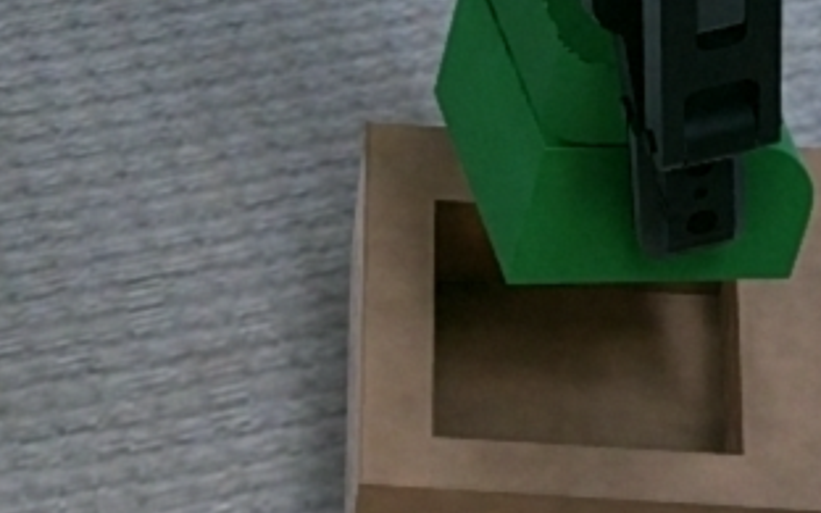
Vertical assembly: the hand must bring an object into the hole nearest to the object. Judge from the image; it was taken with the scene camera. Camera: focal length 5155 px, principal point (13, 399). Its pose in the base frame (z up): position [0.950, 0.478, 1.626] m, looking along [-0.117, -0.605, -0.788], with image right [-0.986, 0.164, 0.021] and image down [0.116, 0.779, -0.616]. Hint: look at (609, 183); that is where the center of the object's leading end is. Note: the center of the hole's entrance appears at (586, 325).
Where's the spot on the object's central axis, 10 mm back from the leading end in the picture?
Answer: (619, 147)
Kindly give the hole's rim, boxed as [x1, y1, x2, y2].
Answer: [432, 199, 743, 455]
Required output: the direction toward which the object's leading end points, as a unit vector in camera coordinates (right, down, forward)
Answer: [-0.14, 0.73, 0.66]
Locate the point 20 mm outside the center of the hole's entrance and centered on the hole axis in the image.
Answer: (596, 266)
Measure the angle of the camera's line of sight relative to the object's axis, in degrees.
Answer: 52°
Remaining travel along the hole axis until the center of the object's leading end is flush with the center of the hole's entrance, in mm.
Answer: 36 mm
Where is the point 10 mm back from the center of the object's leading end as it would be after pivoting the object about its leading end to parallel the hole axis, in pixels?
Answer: (614, 153)
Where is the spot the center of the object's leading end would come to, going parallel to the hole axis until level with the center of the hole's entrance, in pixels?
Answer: (590, 290)
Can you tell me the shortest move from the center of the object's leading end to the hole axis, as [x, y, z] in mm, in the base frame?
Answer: [3.2, 9.3, 0.0]
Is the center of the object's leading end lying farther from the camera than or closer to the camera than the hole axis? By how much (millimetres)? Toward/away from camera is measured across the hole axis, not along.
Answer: farther, 10 mm
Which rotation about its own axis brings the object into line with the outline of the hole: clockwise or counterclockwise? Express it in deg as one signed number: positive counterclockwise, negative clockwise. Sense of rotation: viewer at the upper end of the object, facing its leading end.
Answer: -13
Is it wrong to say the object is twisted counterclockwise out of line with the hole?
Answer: No
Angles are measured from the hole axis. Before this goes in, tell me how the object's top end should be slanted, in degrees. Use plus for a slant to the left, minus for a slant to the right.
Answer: +5°
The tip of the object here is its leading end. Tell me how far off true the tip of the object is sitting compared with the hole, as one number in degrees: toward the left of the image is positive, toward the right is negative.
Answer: 5°
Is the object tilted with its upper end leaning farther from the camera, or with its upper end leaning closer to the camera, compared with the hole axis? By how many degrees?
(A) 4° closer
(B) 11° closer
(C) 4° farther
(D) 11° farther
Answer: D
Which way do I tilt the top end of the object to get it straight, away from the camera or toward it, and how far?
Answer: Toward the camera, 11 degrees
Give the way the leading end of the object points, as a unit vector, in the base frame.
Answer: [0.15, 0.15, -0.98]
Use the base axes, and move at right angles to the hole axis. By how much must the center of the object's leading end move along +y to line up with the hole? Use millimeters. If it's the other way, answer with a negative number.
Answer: 9
